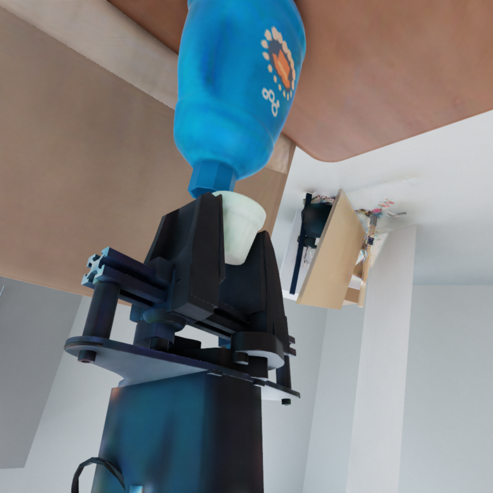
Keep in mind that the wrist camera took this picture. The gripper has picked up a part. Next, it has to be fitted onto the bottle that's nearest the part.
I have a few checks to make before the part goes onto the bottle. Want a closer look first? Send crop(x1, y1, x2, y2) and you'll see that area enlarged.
crop(180, 110, 390, 320)
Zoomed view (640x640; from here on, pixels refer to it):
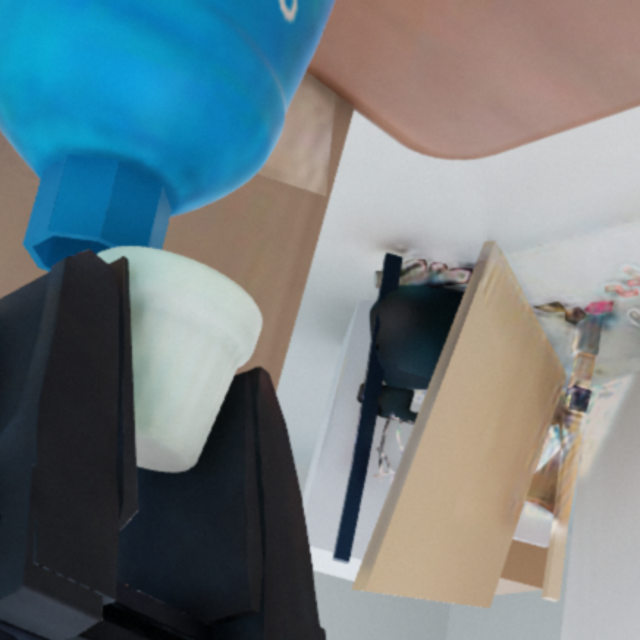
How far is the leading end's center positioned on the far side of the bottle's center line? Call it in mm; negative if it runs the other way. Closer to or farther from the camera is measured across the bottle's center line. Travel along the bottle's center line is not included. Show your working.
Leading end at [177, 292], bottle at [89, 263]
Gap along the axis ≈ 5.7 mm
Pushed straight on, it lands at [185, 256]
Its miss has a component of 31.1 px nearer to the camera
Scale that way ≈ 2.7 px/mm
Offset = 31.1 / 2.7 = 11.5 mm
So: -11.5
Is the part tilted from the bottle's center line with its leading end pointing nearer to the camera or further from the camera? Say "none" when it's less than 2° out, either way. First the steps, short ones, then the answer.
If it were straight, the part would be seen about 68° from end-on
It's seen about 67° from end-on
Its tail end leans 68 - 67 = 1° nearer to the camera, so its leading end points further from the camera
So: none
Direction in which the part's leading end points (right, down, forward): [0.31, -0.90, 0.30]
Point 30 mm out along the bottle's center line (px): [41, 449]
